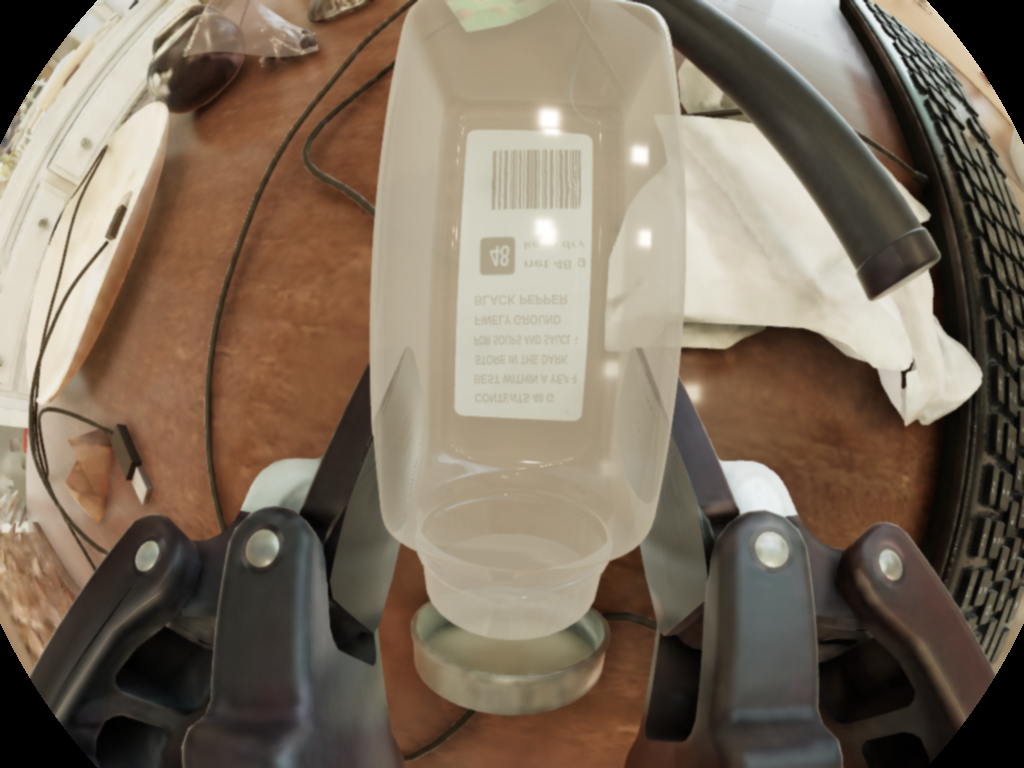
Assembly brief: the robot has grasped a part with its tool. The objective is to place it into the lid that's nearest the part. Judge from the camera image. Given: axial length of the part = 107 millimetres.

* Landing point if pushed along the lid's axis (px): (509, 630)

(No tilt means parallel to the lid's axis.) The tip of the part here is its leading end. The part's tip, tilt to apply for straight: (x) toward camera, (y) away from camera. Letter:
x

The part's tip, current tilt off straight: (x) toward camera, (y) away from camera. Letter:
y
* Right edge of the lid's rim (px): (602, 624)
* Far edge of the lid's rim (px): (512, 590)
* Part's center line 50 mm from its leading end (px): (524, 339)
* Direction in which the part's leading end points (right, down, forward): [-0.04, 0.98, 0.18]
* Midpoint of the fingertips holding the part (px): (520, 380)
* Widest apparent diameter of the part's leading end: 170 px
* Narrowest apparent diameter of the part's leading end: 104 px
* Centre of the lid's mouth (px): (511, 624)

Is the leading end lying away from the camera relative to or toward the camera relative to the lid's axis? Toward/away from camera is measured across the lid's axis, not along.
Toward

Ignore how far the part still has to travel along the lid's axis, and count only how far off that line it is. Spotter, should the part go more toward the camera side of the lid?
No
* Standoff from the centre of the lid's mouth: 12.8 mm
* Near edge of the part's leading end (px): (508, 640)
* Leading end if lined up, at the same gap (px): (513, 574)
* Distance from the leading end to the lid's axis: 3.1 mm
